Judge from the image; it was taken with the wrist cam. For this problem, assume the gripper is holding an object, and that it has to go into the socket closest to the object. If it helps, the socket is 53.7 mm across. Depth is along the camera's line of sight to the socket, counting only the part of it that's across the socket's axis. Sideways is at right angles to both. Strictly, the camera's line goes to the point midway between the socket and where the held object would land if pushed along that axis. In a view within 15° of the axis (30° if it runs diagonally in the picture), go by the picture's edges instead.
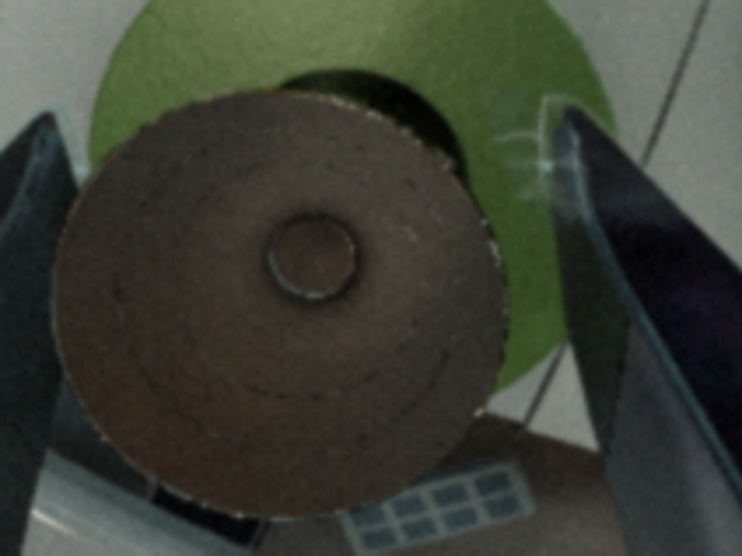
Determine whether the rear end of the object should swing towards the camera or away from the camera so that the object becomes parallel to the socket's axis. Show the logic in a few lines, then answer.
If it were straight, the object would be seen about 19° from end-on
It's seen about 5° from end-on
Its rear end leans 19 - 5 = 14° towards the camera, so its leading end points away from the camera
Final answer: away
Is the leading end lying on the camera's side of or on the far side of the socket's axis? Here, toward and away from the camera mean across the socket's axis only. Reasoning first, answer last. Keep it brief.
Leading end at (342, 216), socket at (344, 188)
Gap along the axis ≈ 7.1 mm
Pushed straight in, it lands at (347, 207)
Its miss has a component of 14.8 px away from the camera
Scale that way ≈ 4.31 px/mm
Offset = 14.8 / 4.31 = 3.4 mm
Final answer: far side
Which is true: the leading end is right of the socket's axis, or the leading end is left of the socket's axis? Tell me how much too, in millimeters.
2.9 mm right
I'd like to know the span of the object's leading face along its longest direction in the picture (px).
250
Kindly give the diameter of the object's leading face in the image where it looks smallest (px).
238
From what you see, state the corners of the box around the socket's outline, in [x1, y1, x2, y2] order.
[224, 68, 469, 301]
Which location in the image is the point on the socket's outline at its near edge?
(407, 86)
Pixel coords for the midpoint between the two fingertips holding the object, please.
(278, 160)
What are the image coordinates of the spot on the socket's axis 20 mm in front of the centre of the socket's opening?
(327, 213)
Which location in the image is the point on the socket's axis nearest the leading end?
(338, 196)
